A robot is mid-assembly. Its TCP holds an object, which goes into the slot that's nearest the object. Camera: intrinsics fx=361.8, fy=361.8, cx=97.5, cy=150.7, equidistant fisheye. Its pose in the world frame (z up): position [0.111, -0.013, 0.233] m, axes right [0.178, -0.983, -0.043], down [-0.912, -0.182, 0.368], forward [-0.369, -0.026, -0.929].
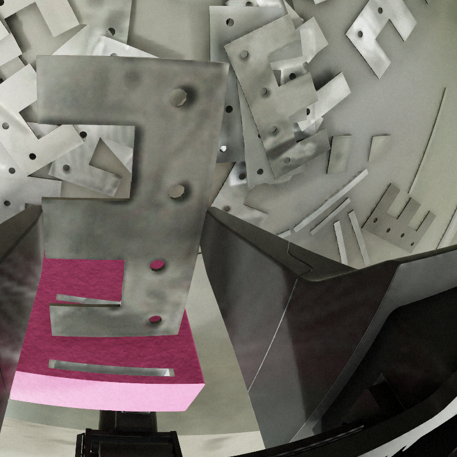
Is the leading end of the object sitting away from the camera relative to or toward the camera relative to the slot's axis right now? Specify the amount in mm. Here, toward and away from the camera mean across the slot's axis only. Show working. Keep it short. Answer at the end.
Leading end at (115, 335), slot at (113, 370)
Gap along the axis ≈ 26.9 mm
Pushed straight in, it lands at (102, 371)
Its miss has a component of 5.1 px toward the camera
Scale that way ≈ 1.79 px/mm
Offset = 5.1 / 1.79 = 2.8 mm
=> toward, 2.8 mm
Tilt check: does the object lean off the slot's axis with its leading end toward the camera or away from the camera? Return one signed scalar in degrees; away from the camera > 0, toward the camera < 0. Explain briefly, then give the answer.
If it were straight, the object would be seen about 41° from end-on
It's seen about 38° from end-on
Its tail end leans 41 - 38 = 3° toward the camera, so its leading end points away from the camera
=> 3
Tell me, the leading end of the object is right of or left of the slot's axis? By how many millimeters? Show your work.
Leading end at (115, 335), slot at (113, 370)
Gap along the axis ≈ 26.9 mm
Pushed straight in, it lands at (102, 371)
Its miss has a component of 9.6 px left
Scale that way ≈ 2.28 px/mm
Offset = 9.6 / 2.28 = 4.2 mm
=> left, 4.2 mm
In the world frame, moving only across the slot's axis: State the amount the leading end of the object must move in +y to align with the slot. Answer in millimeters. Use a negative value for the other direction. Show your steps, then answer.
Move right ≈ 4.2 mm, along [0.00, -0.96, 0.26]
Move away from the camera ≈ 2.8 mm, along [0.00, -0.26, -0.96]
y: 4.2 × -0.96 + 2.8 × -0.26 = -4.8 mm
=> -4.8
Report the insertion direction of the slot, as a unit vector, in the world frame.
[-1.00, 0.00, 0.00]
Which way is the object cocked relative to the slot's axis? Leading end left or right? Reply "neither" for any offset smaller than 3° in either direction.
right
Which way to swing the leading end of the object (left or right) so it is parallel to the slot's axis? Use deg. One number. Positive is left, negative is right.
8
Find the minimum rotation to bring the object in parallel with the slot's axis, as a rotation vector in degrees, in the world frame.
[0, 1, -9]
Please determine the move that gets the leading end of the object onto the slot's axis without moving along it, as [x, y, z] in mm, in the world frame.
[0.0, -4.8, -1.6]
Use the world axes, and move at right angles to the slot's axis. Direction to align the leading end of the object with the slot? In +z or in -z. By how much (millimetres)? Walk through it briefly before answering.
Move right ≈ 4.2 mm, along [0.00, -0.96, 0.26]
Move away from the camera ≈ 2.8 mm, along [0.00, -0.26, -0.96]
z: 4.2 × 0.26 + 2.8 × -0.96 = -1.6 mm
=> -z, 1.6 mm
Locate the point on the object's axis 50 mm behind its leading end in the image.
(124, 233)
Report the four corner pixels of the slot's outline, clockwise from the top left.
(54, 360), (168, 368), (169, 376), (54, 368)
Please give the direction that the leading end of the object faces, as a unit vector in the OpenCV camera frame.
[-0.02, 0.92, 0.39]
